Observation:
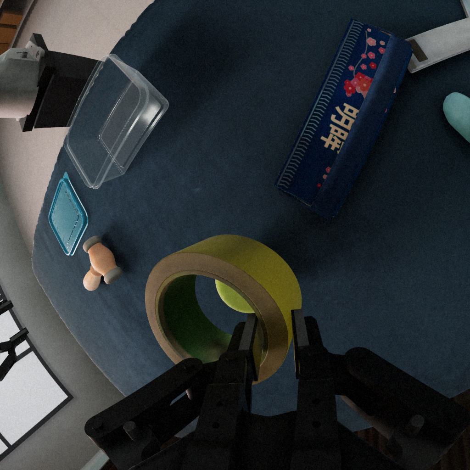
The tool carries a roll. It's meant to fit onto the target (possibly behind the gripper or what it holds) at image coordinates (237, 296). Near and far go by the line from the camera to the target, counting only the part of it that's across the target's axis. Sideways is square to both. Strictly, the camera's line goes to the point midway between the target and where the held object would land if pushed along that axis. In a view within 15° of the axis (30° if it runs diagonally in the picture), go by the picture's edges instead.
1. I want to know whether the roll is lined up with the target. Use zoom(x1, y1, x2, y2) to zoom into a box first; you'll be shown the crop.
zoom(160, 190, 350, 380)
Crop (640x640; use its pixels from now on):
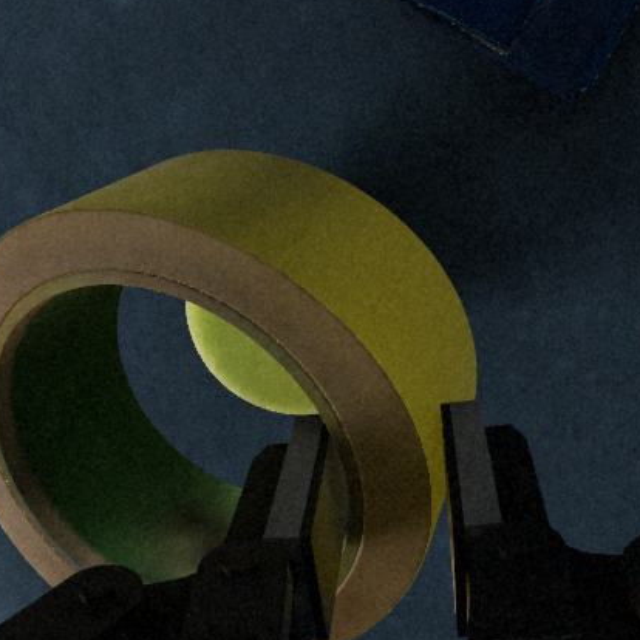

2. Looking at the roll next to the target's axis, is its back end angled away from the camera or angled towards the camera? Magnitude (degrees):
towards, 4.7 deg

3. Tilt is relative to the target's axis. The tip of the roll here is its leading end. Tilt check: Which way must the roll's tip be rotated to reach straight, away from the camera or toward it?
The tip must be rotated 4.7° toward the camera.

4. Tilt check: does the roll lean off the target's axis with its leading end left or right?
right

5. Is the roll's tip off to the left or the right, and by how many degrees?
The right, 3.6°

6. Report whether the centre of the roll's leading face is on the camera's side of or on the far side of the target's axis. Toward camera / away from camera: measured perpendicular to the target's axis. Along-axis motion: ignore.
camera's side

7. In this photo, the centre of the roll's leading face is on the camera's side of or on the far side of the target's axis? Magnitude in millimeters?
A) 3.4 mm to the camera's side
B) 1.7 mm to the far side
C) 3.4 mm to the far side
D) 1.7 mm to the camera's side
A
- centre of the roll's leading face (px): [254, 364]
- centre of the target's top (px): [260, 357]
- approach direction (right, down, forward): [0.37, -0.30, 0.88]
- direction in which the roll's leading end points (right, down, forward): [0.39, -0.20, 0.90]
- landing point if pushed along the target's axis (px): [266, 348]
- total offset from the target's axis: 3.4 mm
